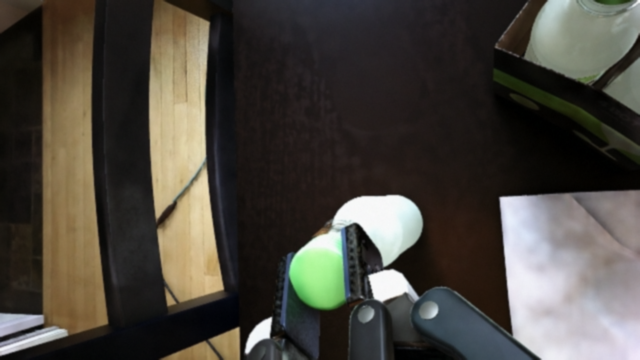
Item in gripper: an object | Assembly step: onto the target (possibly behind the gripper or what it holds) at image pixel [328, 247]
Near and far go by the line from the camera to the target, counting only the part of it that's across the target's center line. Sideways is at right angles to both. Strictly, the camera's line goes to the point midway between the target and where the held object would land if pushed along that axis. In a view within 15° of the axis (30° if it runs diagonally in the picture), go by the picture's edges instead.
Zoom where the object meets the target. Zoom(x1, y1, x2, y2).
zoom(260, 180, 410, 330)
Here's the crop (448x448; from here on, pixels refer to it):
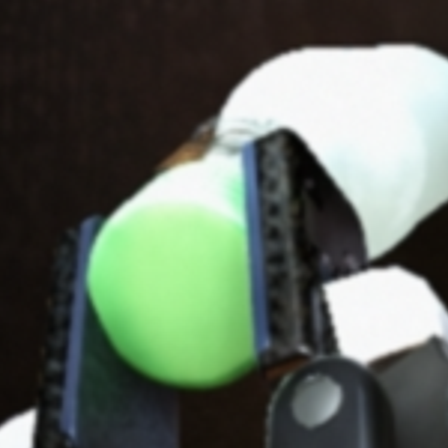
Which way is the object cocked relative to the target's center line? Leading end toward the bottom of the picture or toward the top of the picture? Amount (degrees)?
up, 9°
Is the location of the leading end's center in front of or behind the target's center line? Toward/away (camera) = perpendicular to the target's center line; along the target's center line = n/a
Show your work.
Leading end at (217, 249), target at (203, 202)
Gap along the axis ≈ 30.0 mm
Pushed straight on, it lands at (285, 215)
Its miss has a component of 69.8 px toward the viewer
Scale that way ≈ 5.67 px/mm
Offset = 69.8 / 5.67 = 12.3 mm
Final answer: in front
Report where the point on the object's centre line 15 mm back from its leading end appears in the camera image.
(186, 285)
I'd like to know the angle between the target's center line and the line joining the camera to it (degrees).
24°
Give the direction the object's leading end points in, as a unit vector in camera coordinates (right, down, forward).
[0.29, -0.09, 0.95]
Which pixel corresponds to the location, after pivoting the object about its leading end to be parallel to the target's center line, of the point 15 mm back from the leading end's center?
(173, 271)
